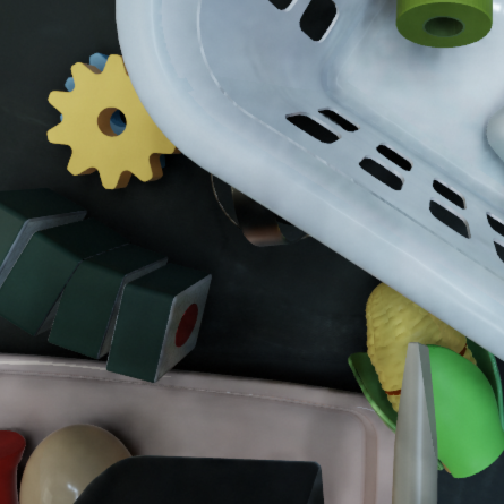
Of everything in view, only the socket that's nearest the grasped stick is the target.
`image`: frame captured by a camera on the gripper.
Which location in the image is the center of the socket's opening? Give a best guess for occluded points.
x=443, y=27

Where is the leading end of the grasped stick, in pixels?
x=418, y=343

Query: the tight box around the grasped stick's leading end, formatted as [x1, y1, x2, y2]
[407, 341, 429, 345]

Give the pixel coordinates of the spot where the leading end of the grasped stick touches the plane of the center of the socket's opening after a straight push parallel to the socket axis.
x=427, y=26

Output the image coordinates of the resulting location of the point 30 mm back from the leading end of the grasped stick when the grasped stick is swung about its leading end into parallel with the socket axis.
x=415, y=449

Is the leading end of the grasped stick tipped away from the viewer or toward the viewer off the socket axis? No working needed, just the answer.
Away
